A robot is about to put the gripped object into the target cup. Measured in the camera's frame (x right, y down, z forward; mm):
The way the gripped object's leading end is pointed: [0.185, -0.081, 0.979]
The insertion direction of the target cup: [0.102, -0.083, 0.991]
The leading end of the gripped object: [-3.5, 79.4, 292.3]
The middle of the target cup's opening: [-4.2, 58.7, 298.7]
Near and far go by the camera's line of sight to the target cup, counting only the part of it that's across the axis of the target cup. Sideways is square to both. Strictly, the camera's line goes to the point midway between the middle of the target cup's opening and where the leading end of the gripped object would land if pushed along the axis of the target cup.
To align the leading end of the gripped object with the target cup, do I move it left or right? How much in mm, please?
left, 8.1 mm

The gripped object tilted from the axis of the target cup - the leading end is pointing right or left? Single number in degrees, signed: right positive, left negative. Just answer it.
5

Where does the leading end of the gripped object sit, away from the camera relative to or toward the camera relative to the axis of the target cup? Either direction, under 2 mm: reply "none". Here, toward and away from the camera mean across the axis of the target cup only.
away
